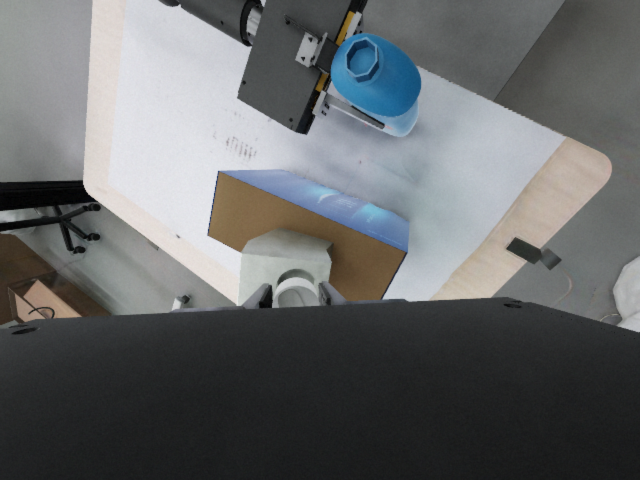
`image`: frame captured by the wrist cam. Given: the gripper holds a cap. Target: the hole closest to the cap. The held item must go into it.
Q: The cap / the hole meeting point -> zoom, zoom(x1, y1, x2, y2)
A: zoom(230, 210, 350, 330)
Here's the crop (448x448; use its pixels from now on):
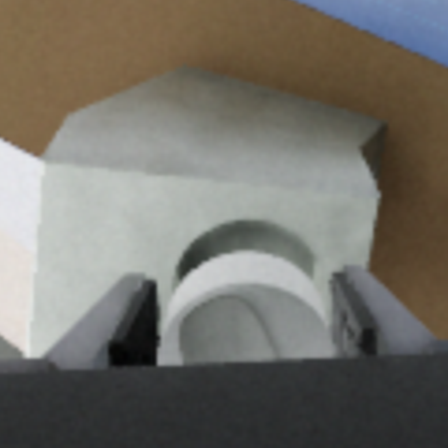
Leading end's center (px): (246, 326)
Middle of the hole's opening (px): (247, 289)
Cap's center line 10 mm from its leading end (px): (246, 351)
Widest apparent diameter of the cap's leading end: 160 px
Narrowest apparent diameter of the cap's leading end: 145 px
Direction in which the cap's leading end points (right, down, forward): [-0.10, -0.23, 0.97]
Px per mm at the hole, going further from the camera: 3.9
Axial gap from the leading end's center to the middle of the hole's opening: 30 mm
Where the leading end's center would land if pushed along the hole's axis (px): (243, 260)
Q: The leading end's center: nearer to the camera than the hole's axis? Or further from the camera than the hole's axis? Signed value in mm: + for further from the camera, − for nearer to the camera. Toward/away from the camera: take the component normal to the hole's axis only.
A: -7
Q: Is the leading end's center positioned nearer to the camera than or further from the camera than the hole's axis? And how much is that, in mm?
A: Nearer, 7 mm
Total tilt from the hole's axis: 2°
